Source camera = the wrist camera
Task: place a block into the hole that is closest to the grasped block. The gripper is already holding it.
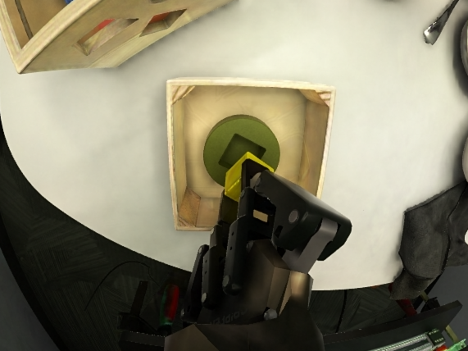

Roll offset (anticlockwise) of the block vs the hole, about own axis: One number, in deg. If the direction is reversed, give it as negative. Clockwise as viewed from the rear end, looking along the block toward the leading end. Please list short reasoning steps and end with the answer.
Across its leading end, its midline runs from (236, 162) to (262, 179)
Matched to the hole, that would run from (234, 164) to (264, 177)
So it's rolled about 10° clockwise
So: -10
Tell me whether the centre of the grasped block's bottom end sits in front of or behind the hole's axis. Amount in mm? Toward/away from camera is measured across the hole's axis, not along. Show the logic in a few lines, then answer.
Leading end at (249, 171), hole at (242, 156)
Gap along the axis ≈ 23.3 mm
Pushed straight in, it lands at (247, 161)
Its miss has a component of 6.4 px away from the viewer
Scale that way ≈ 0.99 px/mm
Offset = 6.4 / 0.99 = 6.5 mm
So: 6.5 mm behind
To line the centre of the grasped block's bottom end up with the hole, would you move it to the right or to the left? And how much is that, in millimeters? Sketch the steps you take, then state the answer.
Leading end at (249, 171), hole at (242, 156)
Gap along the axis ≈ 23.3 mm
Pushed straight in, it lands at (247, 161)
Its miss has a component of 4.0 px to the right
Scale that way ≈ 1.06 px/mm
Offset = 4.0 / 1.06 = 3.8 mm
So: 3.8 mm left
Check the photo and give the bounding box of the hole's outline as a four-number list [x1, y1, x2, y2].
[217, 132, 266, 178]
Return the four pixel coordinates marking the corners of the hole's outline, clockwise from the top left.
(235, 132), (266, 149), (248, 178), (217, 163)
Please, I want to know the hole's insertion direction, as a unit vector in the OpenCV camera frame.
[-0.08, -0.36, 0.93]
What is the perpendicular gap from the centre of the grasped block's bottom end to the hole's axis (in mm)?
7.5
